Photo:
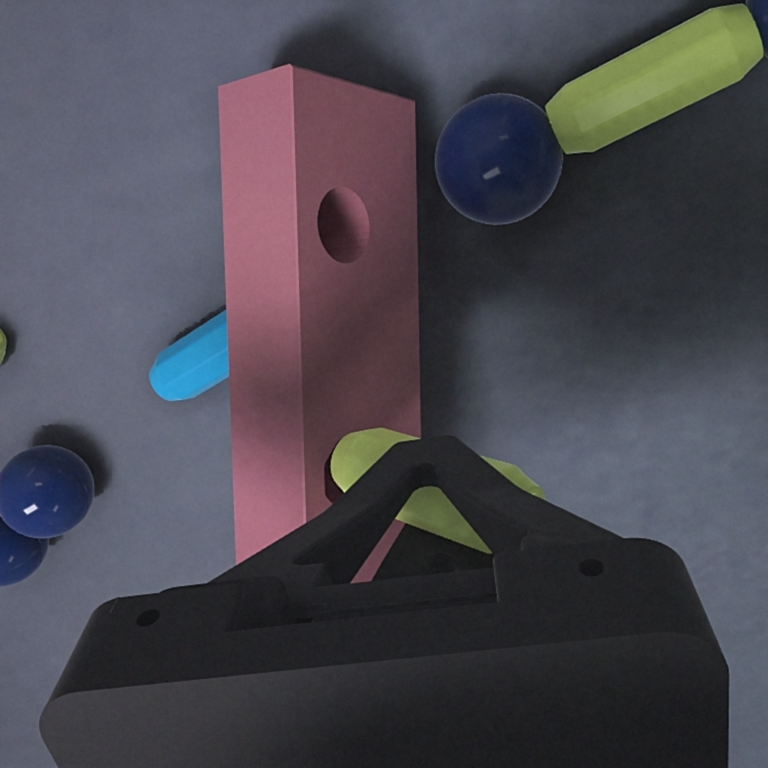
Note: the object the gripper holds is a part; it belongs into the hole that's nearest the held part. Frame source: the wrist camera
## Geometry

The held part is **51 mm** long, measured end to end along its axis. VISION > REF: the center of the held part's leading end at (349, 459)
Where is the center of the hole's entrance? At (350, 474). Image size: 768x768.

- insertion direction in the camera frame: [-0.76, -0.04, 0.65]
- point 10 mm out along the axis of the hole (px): (379, 478)
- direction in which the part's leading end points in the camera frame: [-0.75, -0.18, 0.64]
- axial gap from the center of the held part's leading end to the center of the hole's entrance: 5.4 mm
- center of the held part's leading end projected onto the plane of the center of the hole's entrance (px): (333, 457)
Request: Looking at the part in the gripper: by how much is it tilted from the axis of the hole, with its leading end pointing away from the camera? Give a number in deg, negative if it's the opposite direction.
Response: -1.6
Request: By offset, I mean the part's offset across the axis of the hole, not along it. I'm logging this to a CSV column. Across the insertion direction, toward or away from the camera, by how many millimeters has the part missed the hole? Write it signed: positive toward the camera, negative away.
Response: 7.0
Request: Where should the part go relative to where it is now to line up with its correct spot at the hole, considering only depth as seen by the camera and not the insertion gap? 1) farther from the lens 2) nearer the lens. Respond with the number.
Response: 1
